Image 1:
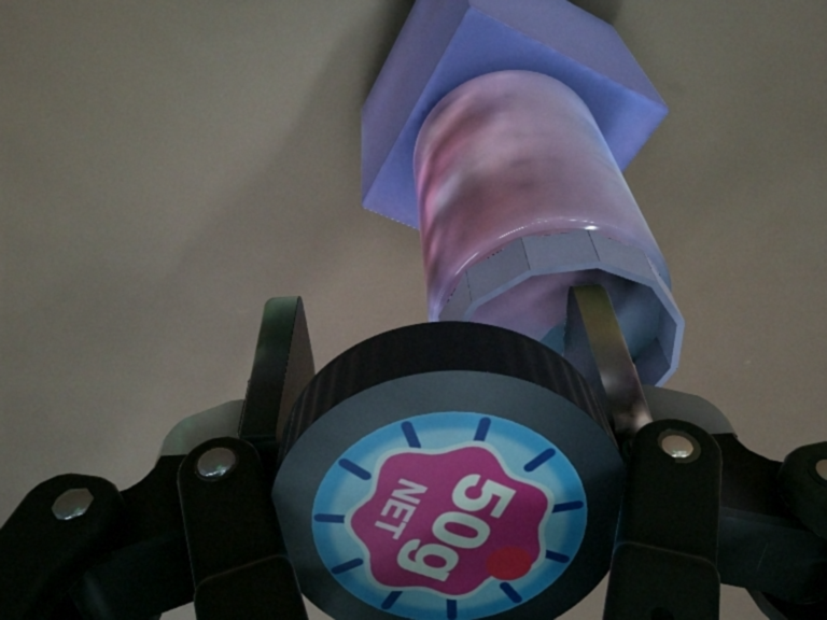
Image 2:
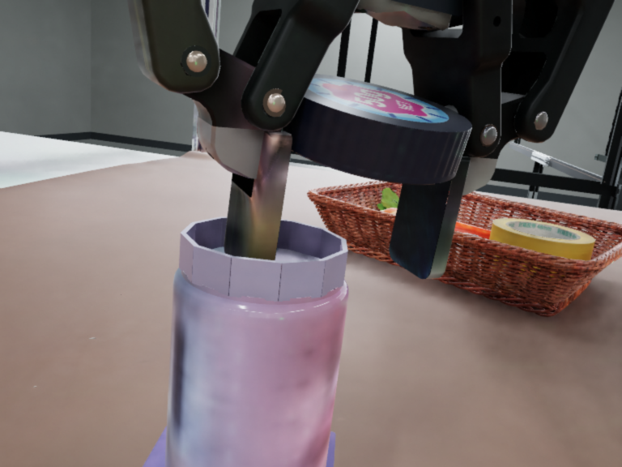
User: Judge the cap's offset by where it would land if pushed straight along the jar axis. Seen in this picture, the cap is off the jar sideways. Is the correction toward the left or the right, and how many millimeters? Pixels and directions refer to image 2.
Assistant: Toward the left, 23.5 mm
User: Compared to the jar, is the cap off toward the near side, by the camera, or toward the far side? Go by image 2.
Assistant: Toward the far side, 6.8 mm.
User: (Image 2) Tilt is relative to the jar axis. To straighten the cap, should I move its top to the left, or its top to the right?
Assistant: Top to the left
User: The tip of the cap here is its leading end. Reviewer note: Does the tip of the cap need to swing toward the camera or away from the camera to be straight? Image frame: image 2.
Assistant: The tip needs to swing 10.9° toward the camera.
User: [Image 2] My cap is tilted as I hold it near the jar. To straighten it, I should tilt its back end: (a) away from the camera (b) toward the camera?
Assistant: a
